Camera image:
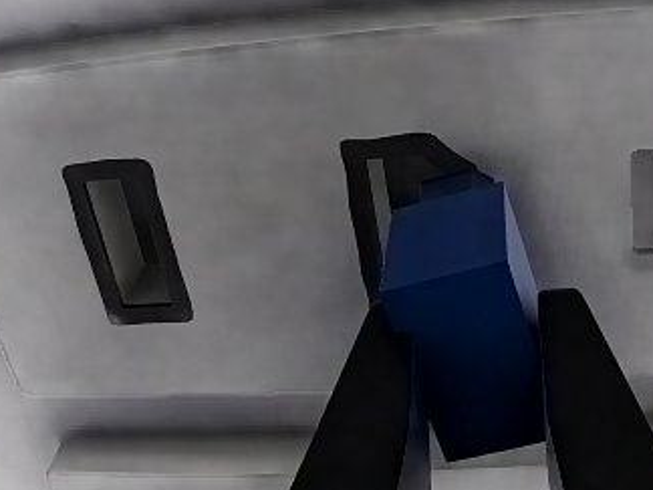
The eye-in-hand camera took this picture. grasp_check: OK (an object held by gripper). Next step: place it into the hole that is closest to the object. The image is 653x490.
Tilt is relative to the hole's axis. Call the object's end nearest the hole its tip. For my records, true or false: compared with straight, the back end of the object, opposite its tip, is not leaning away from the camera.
True
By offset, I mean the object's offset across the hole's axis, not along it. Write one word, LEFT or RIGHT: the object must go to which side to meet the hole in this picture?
LEFT
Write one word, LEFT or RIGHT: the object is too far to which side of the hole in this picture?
RIGHT
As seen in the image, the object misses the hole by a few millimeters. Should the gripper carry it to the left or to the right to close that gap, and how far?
To the left, 6.9 mm
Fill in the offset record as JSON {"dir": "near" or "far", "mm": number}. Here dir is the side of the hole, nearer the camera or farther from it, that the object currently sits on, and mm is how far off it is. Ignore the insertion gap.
{"dir": "near", "mm": 1.0}
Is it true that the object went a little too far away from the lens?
No
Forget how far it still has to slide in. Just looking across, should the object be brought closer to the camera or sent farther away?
farther away
